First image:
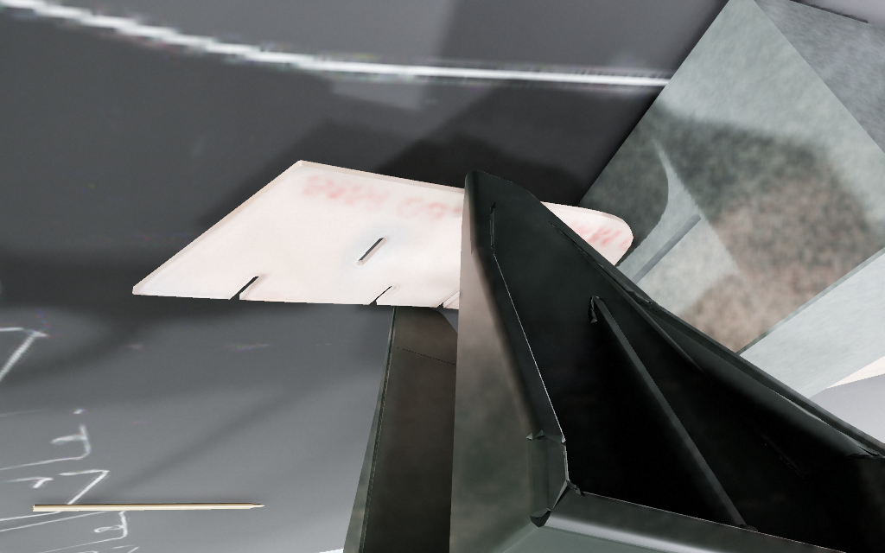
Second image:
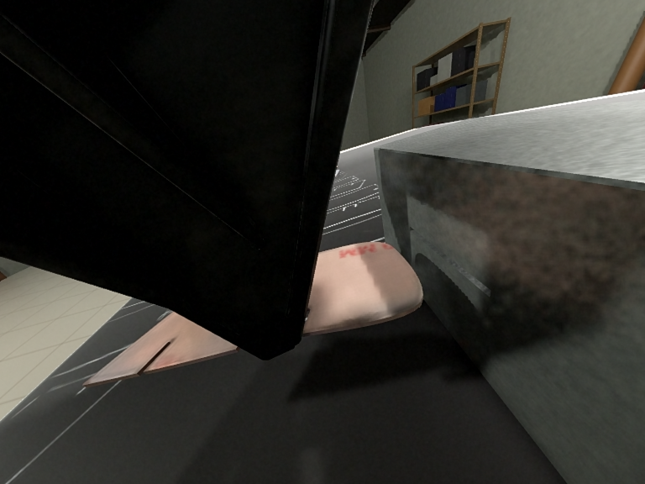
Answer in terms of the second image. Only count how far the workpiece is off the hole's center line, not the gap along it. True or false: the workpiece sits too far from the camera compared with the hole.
False
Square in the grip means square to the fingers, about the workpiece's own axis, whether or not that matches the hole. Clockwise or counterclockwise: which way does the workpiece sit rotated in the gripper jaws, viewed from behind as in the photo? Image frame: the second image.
Clockwise
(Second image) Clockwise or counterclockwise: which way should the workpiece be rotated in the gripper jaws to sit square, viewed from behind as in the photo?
Counterclockwise
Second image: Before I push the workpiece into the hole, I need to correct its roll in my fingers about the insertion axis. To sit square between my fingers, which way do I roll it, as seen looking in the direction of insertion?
Counterclockwise
